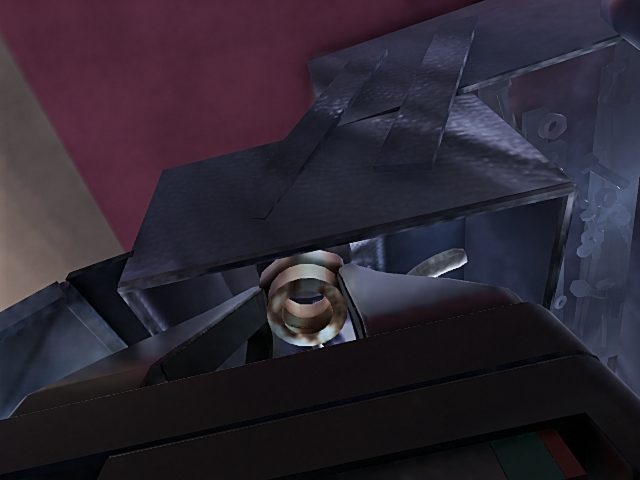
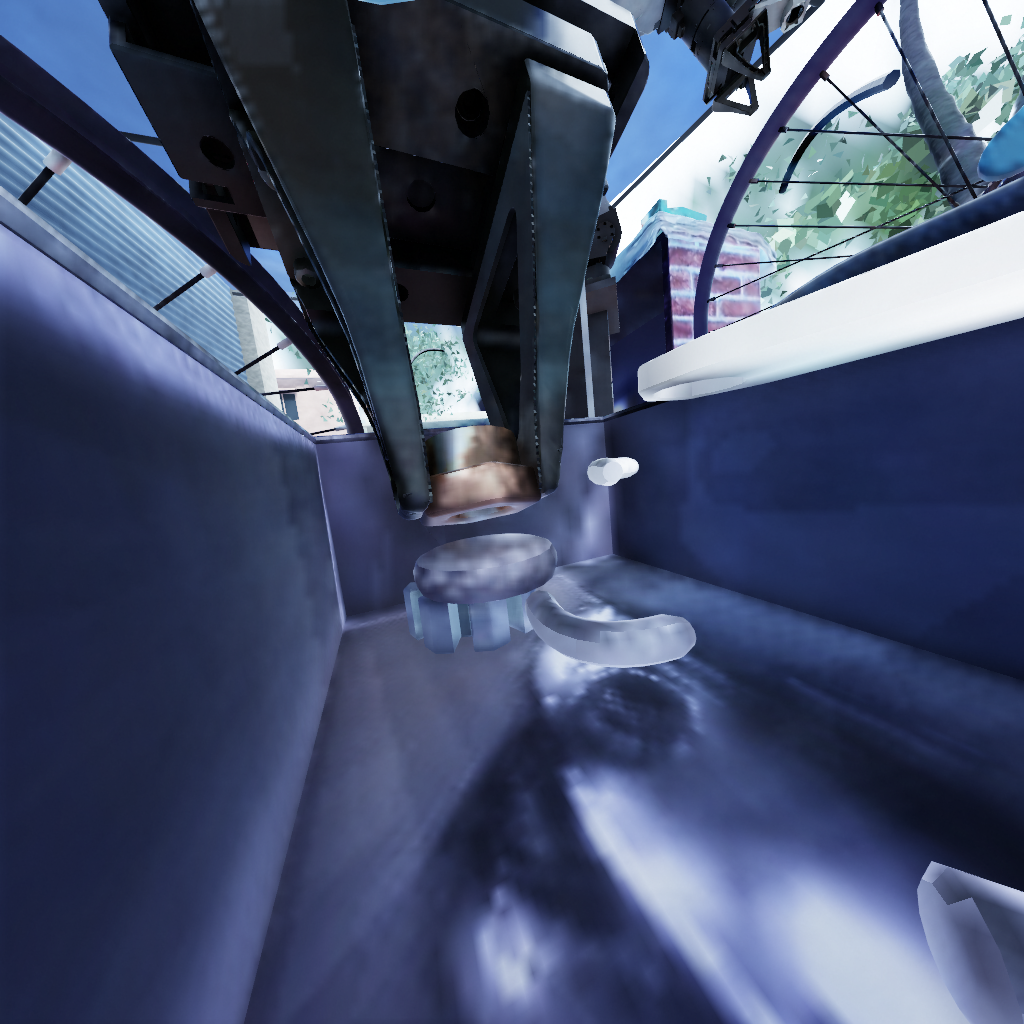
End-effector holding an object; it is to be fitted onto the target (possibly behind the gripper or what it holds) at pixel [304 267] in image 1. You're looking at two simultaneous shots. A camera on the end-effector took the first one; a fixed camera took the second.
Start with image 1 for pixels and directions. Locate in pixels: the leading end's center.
[306, 283]
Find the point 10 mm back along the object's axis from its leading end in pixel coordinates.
[306, 301]
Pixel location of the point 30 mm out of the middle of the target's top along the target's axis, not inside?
[313, 343]
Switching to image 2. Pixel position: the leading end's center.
[481, 514]
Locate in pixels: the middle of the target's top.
[484, 545]
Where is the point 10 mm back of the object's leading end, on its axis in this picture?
[472, 471]
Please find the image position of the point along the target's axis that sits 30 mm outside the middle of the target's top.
[468, 409]
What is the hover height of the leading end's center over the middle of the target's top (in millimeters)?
7.1
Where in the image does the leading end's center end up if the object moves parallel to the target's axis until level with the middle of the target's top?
[484, 545]
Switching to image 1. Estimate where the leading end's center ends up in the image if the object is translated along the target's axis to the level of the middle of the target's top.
[304, 268]
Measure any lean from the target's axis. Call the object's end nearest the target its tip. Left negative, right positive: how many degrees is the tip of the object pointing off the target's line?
2°
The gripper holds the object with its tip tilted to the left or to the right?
The tip is tilted to the right.
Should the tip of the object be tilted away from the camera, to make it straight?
No
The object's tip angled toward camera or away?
away
